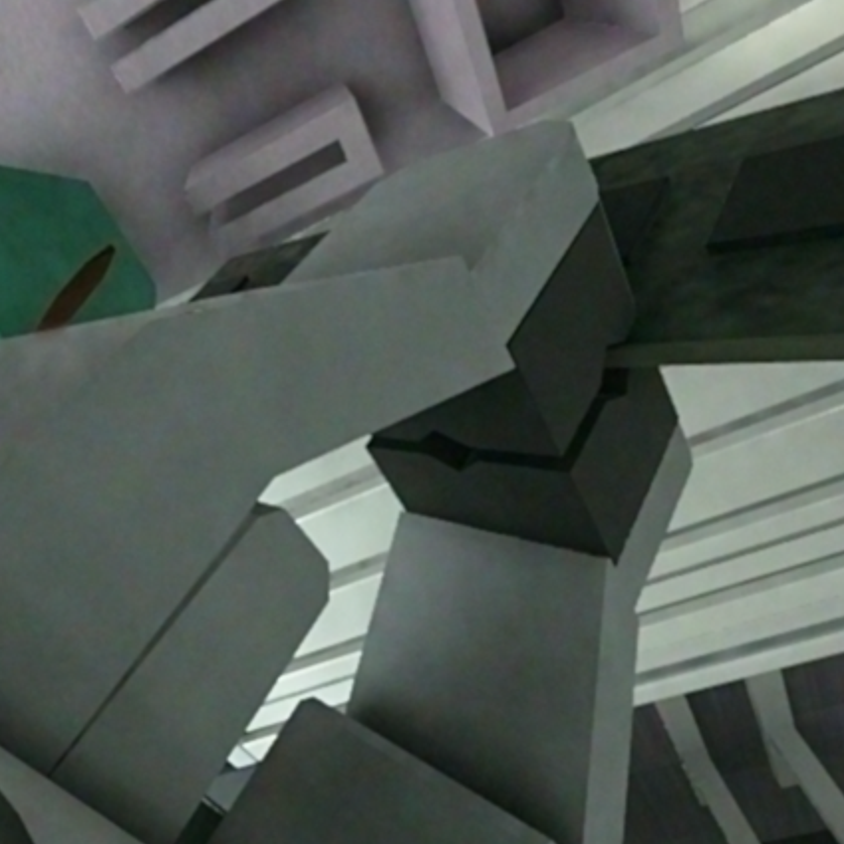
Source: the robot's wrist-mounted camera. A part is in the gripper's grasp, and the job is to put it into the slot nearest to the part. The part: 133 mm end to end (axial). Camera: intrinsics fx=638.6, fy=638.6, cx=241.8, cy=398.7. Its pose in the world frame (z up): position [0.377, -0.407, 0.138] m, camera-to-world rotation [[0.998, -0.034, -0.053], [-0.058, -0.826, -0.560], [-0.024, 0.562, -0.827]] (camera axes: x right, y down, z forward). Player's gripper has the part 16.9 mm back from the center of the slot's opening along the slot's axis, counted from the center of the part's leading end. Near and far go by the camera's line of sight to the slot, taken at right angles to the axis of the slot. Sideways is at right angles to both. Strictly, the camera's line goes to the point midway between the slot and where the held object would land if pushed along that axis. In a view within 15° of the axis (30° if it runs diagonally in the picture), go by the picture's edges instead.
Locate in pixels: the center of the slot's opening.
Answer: (79, 288)

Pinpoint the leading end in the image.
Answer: (179, 315)

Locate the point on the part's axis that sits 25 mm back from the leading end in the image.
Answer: (273, 299)

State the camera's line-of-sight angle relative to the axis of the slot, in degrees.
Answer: 51

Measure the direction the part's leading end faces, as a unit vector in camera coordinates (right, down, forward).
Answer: [-0.61, -0.01, 0.79]

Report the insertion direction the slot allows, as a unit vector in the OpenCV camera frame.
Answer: [-0.85, 0.23, 0.48]

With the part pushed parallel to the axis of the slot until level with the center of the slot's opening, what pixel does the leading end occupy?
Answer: (106, 342)

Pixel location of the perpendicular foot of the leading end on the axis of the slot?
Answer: (152, 257)

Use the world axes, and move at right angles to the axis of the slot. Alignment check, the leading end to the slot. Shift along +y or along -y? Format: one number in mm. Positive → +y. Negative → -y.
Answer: 9.7

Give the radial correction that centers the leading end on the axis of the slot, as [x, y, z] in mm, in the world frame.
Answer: [-3.8, 9.7, -2.7]

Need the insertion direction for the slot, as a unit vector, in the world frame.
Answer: [-0.88, -0.41, -0.25]

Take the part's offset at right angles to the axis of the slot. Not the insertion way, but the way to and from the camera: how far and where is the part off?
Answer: 1.0 mm too far from the camera

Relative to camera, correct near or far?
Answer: Near

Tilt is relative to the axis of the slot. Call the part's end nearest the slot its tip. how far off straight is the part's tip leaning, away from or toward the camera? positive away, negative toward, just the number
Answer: +26°

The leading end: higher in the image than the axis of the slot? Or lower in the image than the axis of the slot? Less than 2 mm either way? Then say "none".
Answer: Lower

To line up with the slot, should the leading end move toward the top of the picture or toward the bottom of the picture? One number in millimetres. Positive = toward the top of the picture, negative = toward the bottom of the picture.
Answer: 10.7
